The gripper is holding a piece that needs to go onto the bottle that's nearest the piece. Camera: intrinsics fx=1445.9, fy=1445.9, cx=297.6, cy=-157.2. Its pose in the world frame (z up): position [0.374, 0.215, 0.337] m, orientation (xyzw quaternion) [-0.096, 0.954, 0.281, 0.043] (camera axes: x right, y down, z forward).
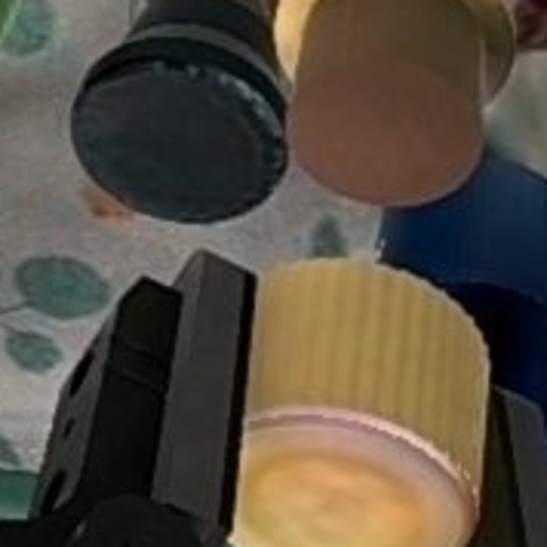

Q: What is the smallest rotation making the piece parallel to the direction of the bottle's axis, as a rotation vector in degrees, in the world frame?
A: [1, -1, 0]
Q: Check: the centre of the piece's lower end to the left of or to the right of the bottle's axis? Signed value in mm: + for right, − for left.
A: -0.4
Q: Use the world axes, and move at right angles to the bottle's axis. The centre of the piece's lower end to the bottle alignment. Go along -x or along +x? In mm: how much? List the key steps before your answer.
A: Move right ≈ 0.4 mm, along [-0.99, -0.10, 0.00]
Move to the far side ≈ -3.3 mm, along [-0.10, 0.99, 0.00]
x: 0.4 × -0.99 + -3.3 × -0.1 = -0.1 mm
Final answer: -x, 0.1 mm
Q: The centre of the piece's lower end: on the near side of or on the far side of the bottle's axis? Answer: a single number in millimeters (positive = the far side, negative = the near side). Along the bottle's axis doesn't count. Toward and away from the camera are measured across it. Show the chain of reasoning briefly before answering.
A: Leading end at (353, 350), bottle at (383, 135)
Gap along the axis ≈ 31.7 mm
Pushed straight on, it lands at (377, 153)
Its miss has a component of 18.3 px to the far side
Scale that way ≈ 5.59 px/mm
Offset = 18.3 / 5.59 = 3.3 mm
Final answer: 3.3
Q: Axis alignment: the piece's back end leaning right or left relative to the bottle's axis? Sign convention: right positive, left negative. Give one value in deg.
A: -1
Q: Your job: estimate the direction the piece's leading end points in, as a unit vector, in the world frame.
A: [-0.02, -0.01, -1.00]
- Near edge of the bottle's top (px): (392, 59)
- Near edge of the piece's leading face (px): (364, 258)
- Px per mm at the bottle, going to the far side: 5.6
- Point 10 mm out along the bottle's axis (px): (376, 191)
